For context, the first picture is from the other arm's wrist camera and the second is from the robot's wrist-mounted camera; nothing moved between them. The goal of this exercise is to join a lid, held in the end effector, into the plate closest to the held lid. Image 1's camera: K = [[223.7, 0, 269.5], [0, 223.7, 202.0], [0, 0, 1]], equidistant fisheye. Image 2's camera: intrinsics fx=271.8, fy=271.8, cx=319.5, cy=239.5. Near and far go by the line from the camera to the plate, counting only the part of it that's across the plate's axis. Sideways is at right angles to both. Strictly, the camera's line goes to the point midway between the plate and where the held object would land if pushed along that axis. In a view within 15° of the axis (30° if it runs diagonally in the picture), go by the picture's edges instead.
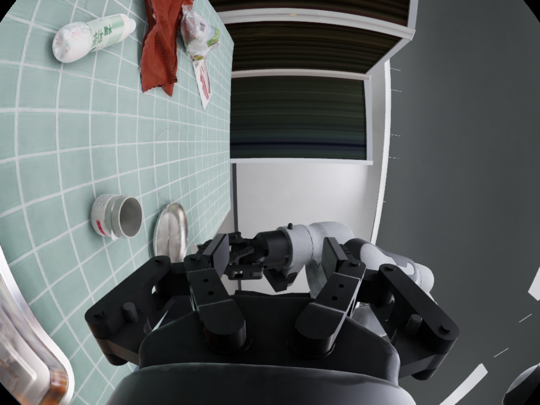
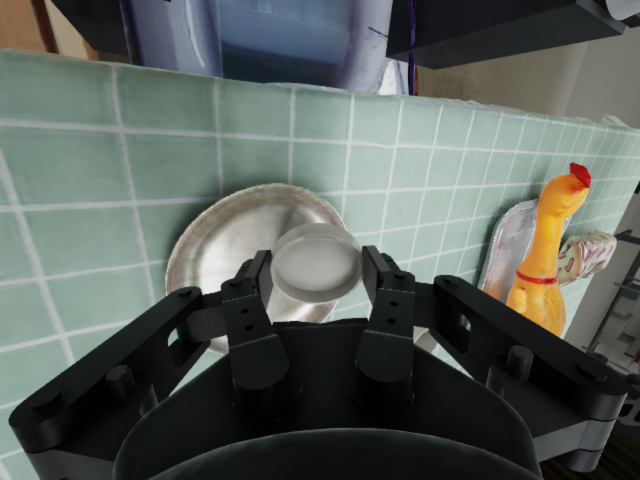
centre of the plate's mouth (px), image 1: (174, 239)
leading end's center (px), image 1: (194, 259)
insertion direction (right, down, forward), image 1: [-1.00, -0.03, 0.04]
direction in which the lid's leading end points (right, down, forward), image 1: [-0.90, 0.33, -0.29]
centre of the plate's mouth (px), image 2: (272, 276)
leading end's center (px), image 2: (317, 259)
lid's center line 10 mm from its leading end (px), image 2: (317, 271)
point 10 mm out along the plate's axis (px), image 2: (277, 282)
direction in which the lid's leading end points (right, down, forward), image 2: [-0.05, -0.59, 0.81]
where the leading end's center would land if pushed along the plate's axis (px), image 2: (288, 235)
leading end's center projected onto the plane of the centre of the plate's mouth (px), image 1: (173, 257)
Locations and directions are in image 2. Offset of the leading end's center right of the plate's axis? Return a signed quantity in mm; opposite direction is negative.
+28.4
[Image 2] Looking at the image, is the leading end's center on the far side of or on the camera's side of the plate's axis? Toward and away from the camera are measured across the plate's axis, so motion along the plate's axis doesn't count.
camera's side
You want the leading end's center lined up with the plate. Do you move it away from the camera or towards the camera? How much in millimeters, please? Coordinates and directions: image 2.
away, 16.7 mm
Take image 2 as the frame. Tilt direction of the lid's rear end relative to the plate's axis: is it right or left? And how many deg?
left, 29°
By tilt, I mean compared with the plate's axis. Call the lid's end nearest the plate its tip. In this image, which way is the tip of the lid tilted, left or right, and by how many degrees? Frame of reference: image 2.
Right, 29 degrees
